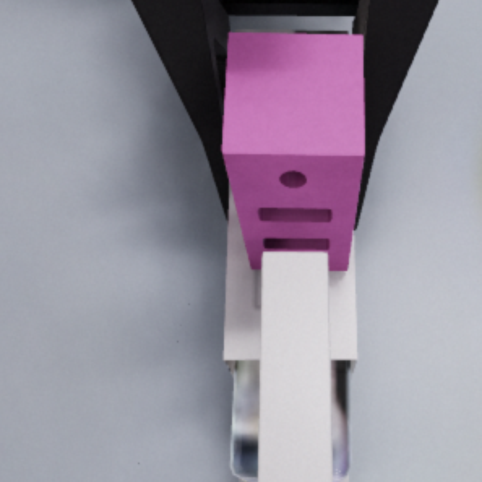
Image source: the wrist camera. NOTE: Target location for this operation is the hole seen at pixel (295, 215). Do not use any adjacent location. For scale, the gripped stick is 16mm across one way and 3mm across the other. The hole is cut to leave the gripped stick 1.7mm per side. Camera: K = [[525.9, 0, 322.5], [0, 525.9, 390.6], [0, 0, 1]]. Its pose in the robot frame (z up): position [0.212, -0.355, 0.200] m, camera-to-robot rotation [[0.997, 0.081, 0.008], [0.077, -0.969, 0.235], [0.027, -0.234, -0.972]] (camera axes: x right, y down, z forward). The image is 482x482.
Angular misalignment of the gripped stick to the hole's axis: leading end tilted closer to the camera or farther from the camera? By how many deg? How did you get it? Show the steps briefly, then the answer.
If it were straight, the gripped stick would be seen about 62° from end-on
It's seen about 58° from end-on
Its tail end leans 62 - 58 = 4° closer to the camera, so its leading end points farther from the camera
So: Farther, 4°
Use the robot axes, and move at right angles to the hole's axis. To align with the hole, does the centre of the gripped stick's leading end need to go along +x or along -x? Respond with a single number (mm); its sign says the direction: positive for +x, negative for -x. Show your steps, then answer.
Move right ≈ -0.2 mm, along [1.00, 0.07, -0.03]
Move farther from the camera ≈ 5.6 mm, along [-0.03, 0.00, -1.00]
x: -0.2 × 1.0 + 5.6 × -0.03 = -0.4 mm
So: -0.4
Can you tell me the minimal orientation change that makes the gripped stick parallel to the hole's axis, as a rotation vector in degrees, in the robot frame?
[4, 0, -1]
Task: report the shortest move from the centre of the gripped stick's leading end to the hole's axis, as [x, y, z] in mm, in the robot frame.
[-0.4, 0.0, -5.6]
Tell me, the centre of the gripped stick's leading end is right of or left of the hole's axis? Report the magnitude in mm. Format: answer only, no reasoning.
Right, 0.2 mm
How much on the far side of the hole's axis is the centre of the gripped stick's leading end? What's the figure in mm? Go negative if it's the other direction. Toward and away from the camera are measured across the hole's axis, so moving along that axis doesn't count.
-5.6
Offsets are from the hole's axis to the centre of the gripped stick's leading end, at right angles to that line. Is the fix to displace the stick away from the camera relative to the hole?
Yes
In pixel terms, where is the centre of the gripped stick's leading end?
(295, 254)
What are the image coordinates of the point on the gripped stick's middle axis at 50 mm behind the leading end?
(295, 457)
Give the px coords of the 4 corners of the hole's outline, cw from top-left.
(256, 207), (332, 208), (331, 222), (259, 221)
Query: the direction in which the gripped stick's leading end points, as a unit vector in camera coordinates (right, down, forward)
[-0.02, -0.96, 0.30]
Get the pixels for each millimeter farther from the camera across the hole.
2.1
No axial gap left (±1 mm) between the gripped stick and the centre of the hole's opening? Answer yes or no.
No
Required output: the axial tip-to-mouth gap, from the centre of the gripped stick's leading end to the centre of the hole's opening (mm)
14.2 mm
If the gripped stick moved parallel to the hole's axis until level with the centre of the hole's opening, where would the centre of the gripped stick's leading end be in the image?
(296, 202)
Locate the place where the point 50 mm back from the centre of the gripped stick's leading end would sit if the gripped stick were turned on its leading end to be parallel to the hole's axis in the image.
(291, 459)
